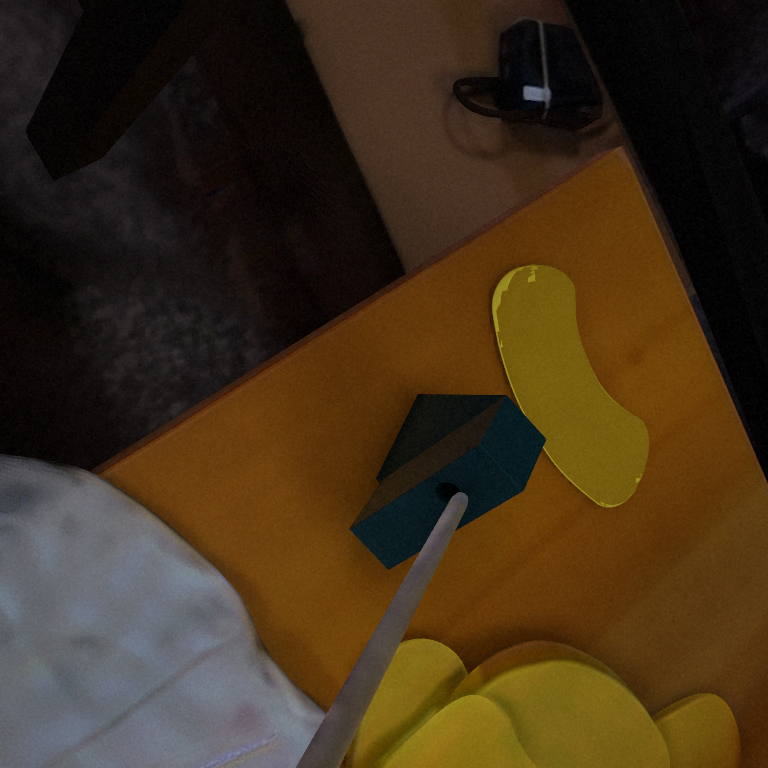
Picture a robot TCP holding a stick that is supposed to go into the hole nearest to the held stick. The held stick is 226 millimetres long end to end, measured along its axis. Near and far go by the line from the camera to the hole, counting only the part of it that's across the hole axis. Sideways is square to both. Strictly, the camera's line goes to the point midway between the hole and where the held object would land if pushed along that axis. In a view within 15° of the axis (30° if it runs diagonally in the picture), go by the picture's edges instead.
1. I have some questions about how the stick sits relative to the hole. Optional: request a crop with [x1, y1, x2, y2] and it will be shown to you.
[410, 470, 510, 570]
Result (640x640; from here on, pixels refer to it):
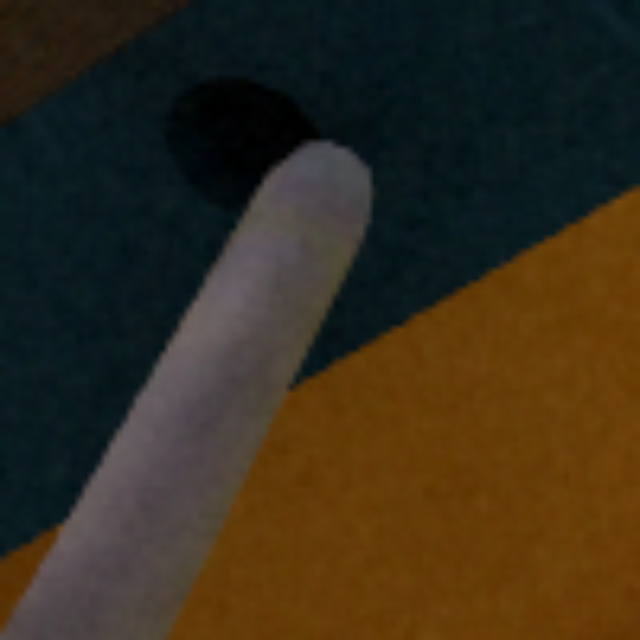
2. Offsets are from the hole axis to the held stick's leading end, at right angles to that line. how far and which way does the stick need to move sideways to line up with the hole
3.8 mm left
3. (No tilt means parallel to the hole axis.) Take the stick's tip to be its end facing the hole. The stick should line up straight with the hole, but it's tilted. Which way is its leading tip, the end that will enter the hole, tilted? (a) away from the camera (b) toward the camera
a
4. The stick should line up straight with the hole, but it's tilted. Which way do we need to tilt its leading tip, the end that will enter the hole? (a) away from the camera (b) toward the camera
b
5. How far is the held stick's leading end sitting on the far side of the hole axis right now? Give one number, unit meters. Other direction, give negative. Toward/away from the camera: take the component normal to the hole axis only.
-0.0018
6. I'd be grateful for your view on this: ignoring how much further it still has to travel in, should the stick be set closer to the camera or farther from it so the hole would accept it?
farther
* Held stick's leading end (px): (334, 171)
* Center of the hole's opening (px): (246, 149)
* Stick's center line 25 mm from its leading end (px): (166, 485)
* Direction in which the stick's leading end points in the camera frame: [0.34, -0.40, 0.85]
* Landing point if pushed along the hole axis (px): (337, 164)
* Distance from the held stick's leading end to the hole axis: 0.0042 m
